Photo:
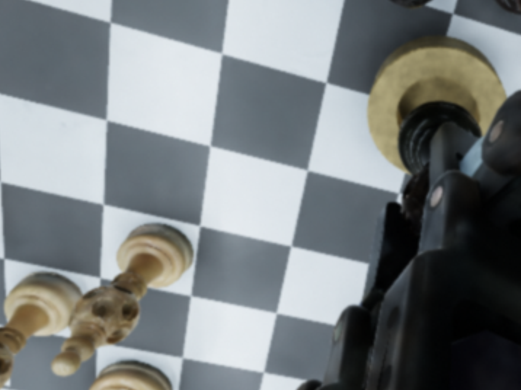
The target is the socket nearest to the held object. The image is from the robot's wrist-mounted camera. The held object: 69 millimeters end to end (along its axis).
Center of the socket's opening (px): [438, 117]
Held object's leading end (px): [440, 139]
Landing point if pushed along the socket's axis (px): [439, 123]
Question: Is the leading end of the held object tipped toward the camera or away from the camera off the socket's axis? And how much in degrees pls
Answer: Toward, 1°
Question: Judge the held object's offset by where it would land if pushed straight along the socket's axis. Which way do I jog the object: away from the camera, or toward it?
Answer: toward
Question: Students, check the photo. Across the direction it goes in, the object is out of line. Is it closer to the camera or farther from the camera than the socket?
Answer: Farther
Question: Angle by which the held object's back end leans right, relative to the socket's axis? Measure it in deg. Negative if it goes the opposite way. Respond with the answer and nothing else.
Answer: -1
